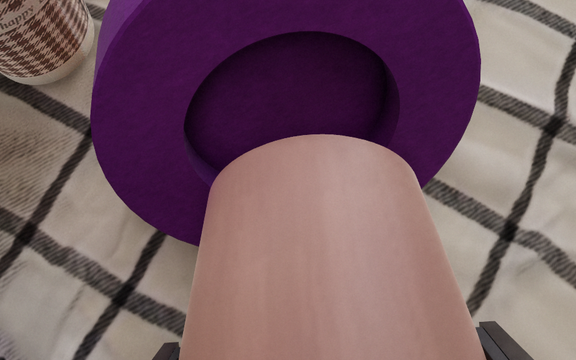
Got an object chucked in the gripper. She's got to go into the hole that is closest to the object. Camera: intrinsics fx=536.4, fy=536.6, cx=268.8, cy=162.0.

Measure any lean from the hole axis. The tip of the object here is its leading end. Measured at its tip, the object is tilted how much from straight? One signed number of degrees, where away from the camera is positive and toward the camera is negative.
-6°

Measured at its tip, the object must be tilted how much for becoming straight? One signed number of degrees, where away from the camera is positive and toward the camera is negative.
+6°

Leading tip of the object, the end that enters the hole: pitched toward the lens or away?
Toward the lens

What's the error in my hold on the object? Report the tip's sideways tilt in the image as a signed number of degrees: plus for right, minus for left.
11°

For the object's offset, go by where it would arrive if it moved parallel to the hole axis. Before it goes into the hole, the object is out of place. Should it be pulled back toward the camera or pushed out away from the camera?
Pulled back
